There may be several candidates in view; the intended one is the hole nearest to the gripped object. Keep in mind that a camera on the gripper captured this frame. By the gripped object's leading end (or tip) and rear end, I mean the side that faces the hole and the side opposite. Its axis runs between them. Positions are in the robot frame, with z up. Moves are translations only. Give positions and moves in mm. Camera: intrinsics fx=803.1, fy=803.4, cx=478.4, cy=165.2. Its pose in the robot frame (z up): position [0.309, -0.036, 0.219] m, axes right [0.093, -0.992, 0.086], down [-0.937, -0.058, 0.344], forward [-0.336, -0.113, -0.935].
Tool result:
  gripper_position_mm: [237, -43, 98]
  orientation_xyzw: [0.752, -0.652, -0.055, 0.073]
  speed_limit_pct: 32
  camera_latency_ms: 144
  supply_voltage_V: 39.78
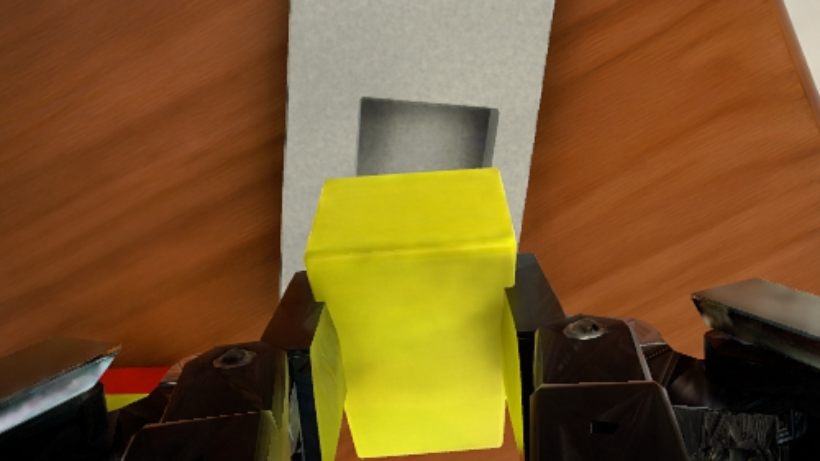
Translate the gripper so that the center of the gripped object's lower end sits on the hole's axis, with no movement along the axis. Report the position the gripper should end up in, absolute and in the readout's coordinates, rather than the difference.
[231, -43, 98]
